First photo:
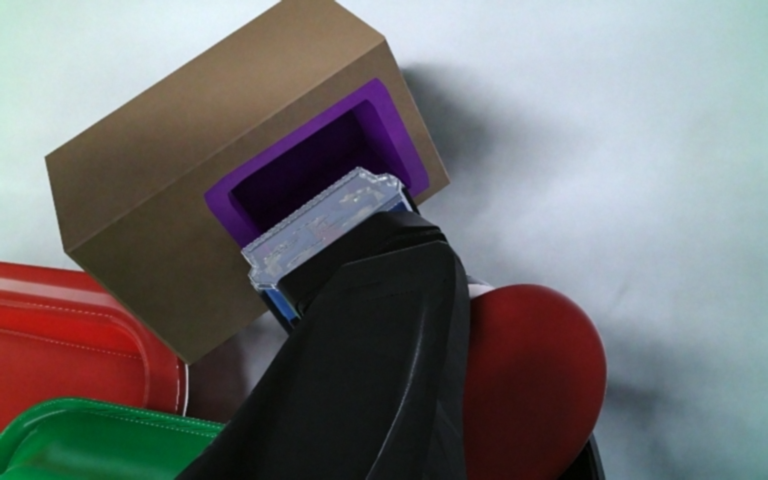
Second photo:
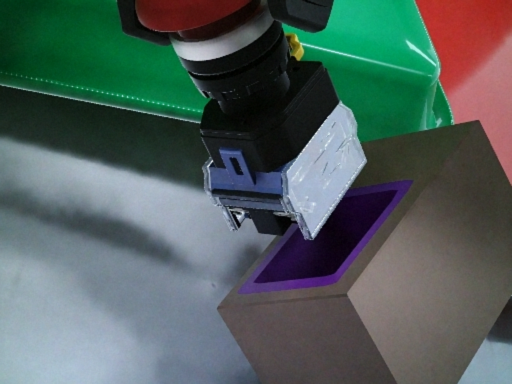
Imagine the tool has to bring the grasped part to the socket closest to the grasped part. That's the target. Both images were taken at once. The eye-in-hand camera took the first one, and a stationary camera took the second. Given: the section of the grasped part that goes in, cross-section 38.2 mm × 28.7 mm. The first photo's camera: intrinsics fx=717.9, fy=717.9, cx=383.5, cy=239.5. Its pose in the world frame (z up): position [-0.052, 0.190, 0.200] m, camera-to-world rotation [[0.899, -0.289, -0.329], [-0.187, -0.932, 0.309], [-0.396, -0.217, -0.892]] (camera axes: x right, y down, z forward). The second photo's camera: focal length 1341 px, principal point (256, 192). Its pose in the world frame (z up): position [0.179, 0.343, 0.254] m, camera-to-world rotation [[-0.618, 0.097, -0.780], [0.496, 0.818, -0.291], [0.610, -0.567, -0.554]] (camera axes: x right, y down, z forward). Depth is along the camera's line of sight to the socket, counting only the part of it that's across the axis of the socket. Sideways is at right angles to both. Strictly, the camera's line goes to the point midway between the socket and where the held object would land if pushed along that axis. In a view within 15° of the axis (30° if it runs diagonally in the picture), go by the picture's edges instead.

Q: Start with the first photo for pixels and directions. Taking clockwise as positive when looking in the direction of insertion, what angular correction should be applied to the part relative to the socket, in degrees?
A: -2°
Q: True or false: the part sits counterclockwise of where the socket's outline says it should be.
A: False.
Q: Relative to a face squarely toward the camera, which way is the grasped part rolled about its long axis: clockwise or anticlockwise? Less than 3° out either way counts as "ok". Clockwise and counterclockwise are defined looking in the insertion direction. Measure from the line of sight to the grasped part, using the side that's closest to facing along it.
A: Clockwise
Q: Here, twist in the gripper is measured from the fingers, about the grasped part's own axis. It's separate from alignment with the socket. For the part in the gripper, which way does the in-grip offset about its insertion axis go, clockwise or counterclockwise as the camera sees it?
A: clockwise
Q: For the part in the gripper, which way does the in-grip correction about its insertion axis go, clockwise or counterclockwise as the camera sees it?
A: counterclockwise
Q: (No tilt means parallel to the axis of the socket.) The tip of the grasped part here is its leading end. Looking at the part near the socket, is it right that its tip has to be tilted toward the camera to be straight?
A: Yes
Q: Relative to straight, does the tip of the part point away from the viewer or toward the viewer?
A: away
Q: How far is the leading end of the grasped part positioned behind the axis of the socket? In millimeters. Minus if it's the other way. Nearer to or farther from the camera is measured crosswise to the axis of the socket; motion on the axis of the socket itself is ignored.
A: 9
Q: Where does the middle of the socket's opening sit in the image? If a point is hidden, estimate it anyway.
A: (325, 189)
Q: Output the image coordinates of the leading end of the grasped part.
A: (330, 253)
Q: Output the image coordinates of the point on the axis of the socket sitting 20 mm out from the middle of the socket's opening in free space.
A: (360, 233)
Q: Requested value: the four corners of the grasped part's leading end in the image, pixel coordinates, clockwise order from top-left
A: (239, 250), (359, 165), (410, 255), (302, 337)
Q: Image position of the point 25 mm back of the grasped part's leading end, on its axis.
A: (375, 293)
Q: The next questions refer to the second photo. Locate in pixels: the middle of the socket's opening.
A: (326, 236)
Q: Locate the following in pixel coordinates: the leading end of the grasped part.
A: (299, 196)
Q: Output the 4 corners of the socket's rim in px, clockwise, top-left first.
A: (319, 201), (401, 188), (335, 275), (250, 284)
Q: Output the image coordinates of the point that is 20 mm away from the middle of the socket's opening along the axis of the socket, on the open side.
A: (293, 176)
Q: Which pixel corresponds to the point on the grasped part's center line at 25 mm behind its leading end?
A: (268, 126)
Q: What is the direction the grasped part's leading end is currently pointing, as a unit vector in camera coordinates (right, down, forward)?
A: [0.35, 0.75, 0.55]
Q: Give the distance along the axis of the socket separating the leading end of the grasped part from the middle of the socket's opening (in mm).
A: 9
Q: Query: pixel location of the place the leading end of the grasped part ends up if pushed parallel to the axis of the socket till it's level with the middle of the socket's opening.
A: (314, 223)
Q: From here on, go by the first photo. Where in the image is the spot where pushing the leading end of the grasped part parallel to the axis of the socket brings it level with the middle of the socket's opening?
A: (315, 232)
